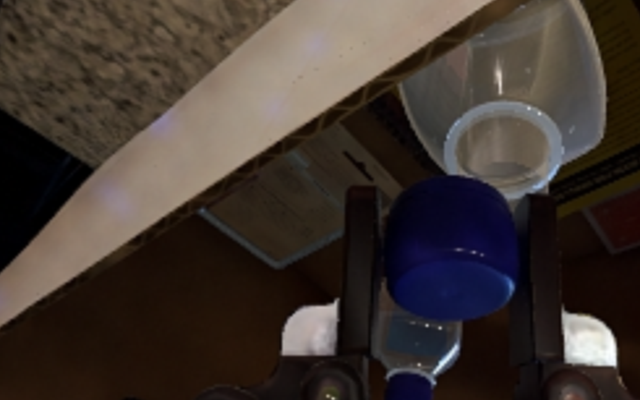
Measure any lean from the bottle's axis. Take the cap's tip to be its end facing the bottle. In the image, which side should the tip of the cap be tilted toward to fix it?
Right

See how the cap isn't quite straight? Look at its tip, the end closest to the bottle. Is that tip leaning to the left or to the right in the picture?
Left

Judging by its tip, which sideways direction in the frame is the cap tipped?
Left

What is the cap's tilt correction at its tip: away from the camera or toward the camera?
The tip needs 6° away from the camera.

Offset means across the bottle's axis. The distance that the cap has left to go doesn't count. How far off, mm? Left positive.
13.0 mm

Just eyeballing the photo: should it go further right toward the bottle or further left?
It should go further right.

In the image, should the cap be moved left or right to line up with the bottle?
Right
